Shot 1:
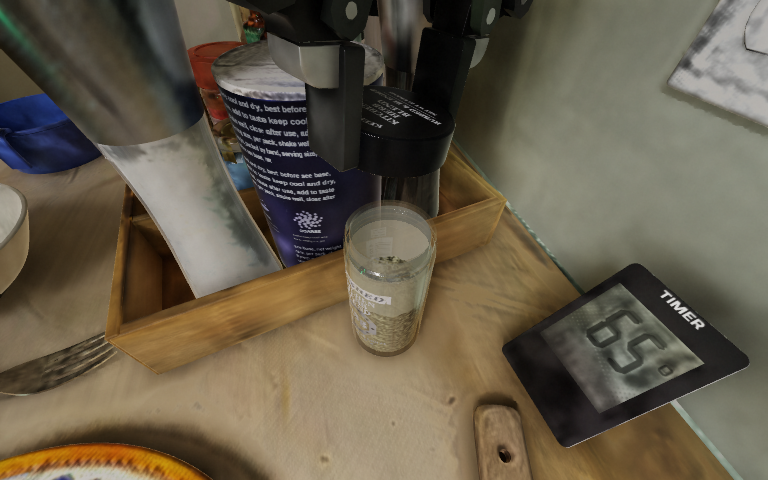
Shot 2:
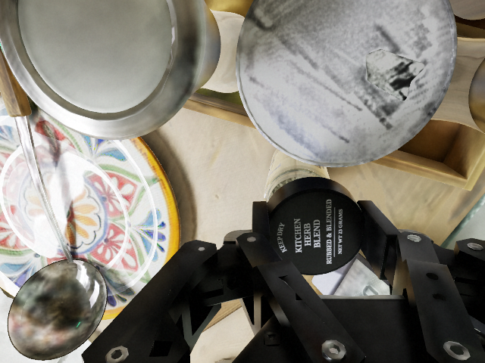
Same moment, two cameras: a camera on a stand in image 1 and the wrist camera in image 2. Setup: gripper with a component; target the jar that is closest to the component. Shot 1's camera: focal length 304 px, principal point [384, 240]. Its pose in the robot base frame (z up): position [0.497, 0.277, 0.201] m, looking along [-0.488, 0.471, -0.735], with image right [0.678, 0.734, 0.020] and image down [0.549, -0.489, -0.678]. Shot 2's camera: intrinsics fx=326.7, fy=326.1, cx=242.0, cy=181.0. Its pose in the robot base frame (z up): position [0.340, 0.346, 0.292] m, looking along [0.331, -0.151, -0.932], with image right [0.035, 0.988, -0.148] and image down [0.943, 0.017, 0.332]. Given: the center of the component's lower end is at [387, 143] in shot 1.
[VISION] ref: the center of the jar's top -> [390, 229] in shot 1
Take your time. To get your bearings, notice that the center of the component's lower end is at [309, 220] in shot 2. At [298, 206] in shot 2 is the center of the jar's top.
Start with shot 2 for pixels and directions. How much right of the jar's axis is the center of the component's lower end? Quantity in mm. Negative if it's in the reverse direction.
+6
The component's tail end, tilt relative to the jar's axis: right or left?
right
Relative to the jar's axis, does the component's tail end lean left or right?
right
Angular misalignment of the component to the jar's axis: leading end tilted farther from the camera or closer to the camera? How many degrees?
closer, 4 deg
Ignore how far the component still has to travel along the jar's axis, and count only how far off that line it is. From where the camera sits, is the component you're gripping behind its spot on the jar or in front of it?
In front
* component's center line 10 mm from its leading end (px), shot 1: [391, 119]
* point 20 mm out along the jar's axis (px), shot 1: [392, 196]
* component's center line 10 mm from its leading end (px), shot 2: [313, 230]
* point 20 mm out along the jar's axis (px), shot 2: [299, 220]
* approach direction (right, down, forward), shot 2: [0.15, -0.33, 0.93]
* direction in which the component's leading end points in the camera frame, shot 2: [0.02, -0.39, 0.92]
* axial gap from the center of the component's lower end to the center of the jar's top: 39 mm
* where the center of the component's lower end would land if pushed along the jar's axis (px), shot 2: [307, 192]
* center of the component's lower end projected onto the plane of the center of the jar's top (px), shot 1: [384, 214]
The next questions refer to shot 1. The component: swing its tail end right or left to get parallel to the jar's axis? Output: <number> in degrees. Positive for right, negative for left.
-8
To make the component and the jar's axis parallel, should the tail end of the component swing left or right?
left
